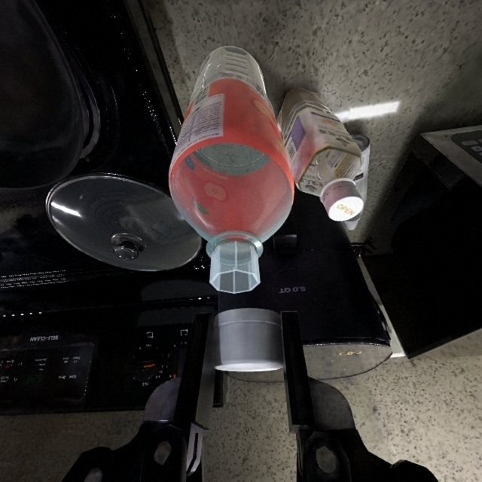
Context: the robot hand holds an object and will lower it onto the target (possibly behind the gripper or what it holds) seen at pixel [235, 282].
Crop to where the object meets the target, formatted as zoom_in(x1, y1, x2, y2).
zoom_in(180, 250, 360, 430)
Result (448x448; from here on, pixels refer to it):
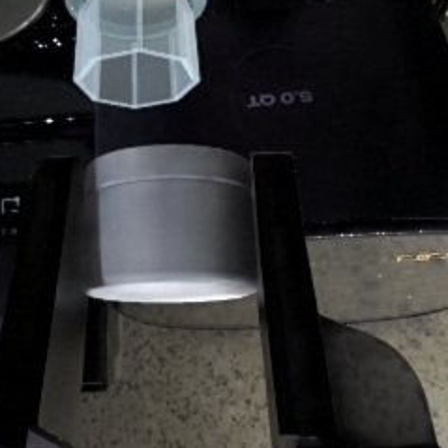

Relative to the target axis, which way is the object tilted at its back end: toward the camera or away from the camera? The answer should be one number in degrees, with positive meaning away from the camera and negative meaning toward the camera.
+2

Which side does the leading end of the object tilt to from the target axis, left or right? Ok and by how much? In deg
right, 1°

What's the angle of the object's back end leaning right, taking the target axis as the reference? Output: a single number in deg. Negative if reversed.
-1

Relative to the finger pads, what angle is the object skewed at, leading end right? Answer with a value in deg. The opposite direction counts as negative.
-1

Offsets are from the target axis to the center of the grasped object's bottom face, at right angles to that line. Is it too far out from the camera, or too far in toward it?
Too far out from the camera, 3 mm.

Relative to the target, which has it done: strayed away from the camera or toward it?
away
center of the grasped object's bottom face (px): [168, 170]
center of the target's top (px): [137, 81]
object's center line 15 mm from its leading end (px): [171, 259]
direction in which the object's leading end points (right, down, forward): [-0.01, -0.81, 0.59]
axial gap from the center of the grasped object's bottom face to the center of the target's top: 18 mm
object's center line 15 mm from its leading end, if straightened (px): [172, 258]
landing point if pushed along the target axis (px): [164, 85]
